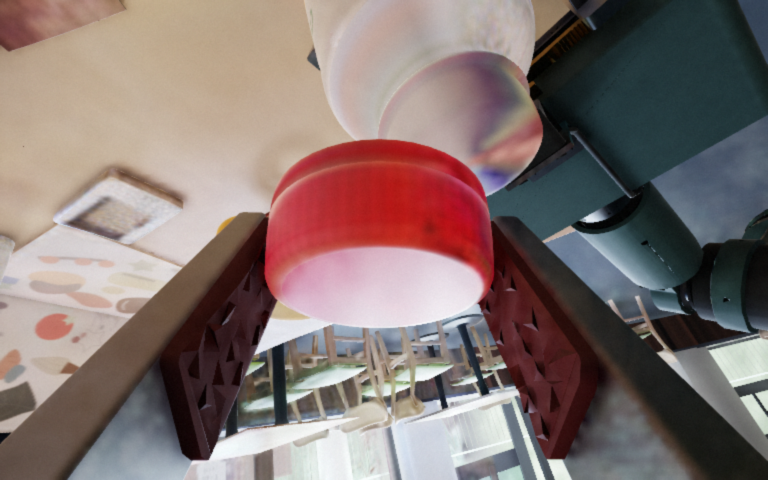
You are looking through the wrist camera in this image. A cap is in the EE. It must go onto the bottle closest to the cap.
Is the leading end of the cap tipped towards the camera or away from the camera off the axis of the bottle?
Away
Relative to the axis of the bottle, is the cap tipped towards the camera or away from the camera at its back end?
Towards
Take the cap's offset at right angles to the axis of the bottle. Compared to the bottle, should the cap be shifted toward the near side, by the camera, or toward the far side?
Toward the far side, 13.5 mm.
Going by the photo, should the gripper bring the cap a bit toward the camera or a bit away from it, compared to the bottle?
A bit away from the camera, 13.5 mm.
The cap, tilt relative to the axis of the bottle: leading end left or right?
Right
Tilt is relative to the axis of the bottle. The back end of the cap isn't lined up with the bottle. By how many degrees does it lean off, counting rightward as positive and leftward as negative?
-11°
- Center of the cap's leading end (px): (379, 215)
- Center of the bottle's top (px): (469, 162)
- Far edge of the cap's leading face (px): (406, 261)
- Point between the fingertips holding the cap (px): (379, 254)
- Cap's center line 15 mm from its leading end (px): (379, 284)
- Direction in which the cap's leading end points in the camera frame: [-0.01, -0.85, 0.52]
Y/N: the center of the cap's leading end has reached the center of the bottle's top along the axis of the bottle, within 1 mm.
No
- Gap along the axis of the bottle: 14.7 mm
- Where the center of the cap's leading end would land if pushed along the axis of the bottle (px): (366, 161)
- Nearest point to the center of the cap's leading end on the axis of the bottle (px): (491, 211)
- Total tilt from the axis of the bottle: 12 degrees
